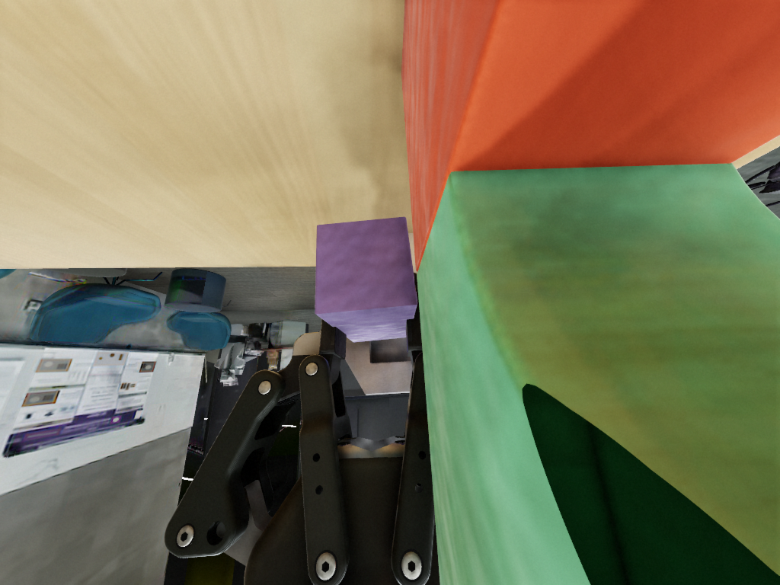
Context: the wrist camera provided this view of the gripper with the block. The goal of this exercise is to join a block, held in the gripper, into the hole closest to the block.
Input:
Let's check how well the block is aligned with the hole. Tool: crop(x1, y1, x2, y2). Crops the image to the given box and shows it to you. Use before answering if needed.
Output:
crop(300, 220, 450, 370)
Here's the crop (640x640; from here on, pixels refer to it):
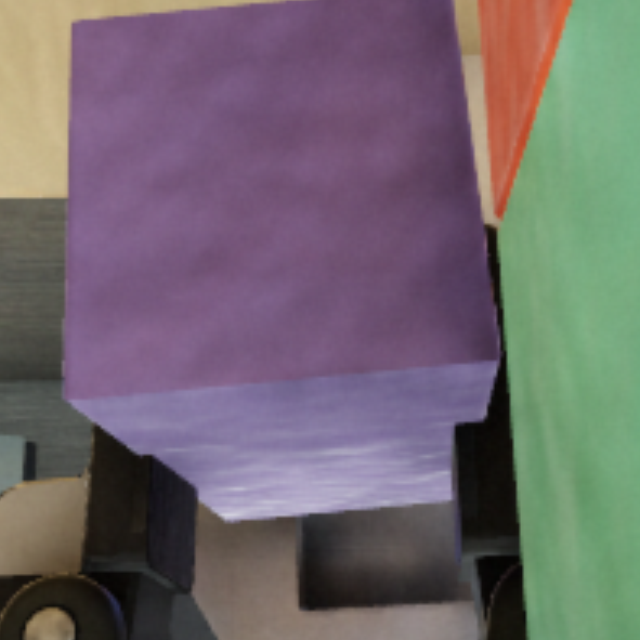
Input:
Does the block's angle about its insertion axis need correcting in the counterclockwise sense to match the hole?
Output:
No.
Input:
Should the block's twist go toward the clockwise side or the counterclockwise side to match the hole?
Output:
clockwise
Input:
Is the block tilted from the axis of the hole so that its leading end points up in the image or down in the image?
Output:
down
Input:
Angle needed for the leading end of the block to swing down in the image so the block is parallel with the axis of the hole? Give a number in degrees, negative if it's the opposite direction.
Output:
-3
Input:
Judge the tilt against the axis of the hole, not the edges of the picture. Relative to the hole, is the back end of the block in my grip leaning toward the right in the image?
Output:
No
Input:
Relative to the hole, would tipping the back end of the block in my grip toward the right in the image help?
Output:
Yes
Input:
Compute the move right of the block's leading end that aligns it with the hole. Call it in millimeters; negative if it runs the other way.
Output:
12.0
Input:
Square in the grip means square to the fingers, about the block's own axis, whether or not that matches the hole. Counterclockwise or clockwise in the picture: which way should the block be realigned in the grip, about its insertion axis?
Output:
clockwise
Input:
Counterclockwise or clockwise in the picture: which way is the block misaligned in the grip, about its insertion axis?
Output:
counterclockwise
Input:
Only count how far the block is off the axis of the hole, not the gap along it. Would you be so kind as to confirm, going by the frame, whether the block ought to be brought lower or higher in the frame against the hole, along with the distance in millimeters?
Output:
Lower, 13.2 mm
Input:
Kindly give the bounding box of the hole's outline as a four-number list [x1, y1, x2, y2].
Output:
[291, 360, 538, 611]
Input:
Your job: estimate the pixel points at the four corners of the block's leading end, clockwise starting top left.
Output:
(216, 292), (438, 271), (464, 499), (224, 521)
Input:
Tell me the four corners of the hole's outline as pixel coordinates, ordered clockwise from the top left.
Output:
(291, 372), (515, 360), (538, 597), (298, 611)
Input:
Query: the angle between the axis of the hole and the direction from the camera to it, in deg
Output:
7°
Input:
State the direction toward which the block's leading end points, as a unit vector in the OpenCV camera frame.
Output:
[0.03, 0.33, 0.94]
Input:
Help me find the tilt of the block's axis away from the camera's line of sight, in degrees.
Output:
15°
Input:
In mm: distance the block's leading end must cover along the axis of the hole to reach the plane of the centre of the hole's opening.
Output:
Can't tell exactly from nearly end-on: about 3 to 21 mm. A look from the side would settle it.
